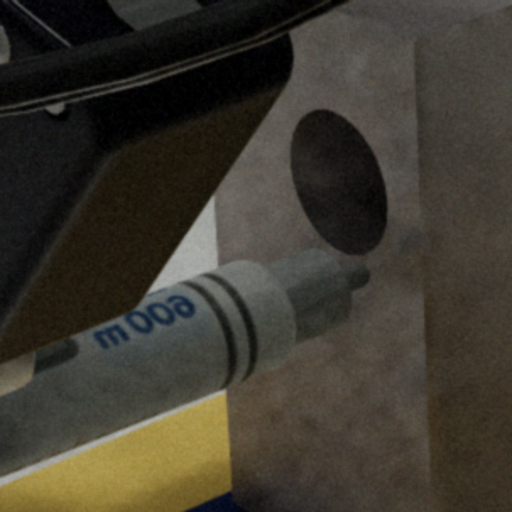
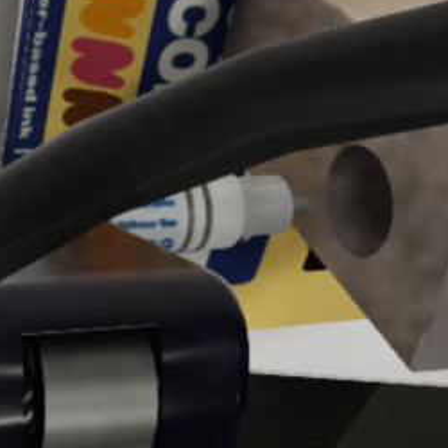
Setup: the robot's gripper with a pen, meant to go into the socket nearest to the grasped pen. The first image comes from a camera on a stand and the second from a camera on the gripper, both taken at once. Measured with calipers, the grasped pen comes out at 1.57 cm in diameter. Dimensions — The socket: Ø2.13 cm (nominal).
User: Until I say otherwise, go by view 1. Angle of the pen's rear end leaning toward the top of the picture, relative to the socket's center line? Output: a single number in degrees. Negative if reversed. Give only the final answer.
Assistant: +0.4

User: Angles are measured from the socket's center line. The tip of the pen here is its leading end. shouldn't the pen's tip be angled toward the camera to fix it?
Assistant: yes

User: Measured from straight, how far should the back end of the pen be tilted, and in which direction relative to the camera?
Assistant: 1.5°, away from the camera

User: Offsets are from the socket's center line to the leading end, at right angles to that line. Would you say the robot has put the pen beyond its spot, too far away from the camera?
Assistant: No

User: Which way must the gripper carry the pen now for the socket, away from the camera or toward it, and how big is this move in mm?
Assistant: Away from the camera, 1 mm.
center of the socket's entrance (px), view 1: (338, 182)
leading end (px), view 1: (367, 272)
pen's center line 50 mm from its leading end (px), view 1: (80, 381)
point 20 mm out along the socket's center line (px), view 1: (225, 225)
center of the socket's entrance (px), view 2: (357, 200)
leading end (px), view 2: (312, 202)
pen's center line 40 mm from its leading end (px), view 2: (128, 212)
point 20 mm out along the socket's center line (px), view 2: (263, 202)
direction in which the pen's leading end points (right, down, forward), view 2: [0.96, -0.01, 0.28]
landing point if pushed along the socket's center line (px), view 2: (319, 202)
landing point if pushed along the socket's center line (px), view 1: (376, 268)
